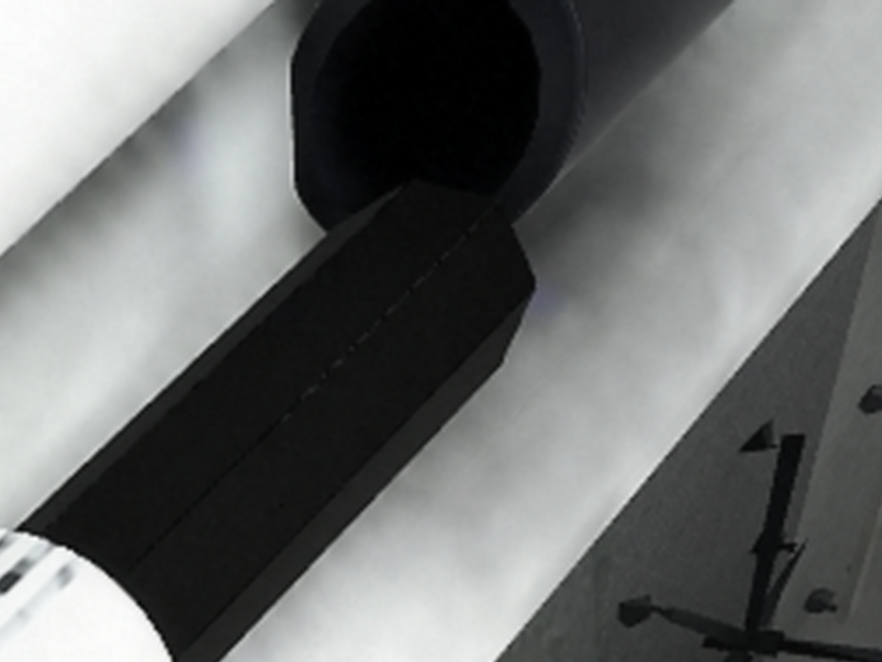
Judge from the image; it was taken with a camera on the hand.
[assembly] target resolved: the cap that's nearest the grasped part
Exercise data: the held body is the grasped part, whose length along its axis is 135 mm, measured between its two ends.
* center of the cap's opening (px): [420, 111]
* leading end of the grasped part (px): [416, 296]
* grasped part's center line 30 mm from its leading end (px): [134, 577]
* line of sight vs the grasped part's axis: 36°
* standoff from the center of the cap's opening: 13.7 mm
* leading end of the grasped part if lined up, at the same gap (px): [300, 219]
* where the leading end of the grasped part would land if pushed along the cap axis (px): [535, 182]
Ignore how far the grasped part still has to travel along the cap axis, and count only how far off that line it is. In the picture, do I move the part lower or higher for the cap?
Move it higher in the picture.
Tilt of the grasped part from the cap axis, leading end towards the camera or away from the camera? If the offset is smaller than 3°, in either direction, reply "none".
none
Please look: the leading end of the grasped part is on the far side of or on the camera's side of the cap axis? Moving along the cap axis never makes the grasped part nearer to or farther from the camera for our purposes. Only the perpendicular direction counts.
camera's side
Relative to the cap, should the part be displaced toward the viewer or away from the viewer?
Away from the viewer
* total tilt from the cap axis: 2°
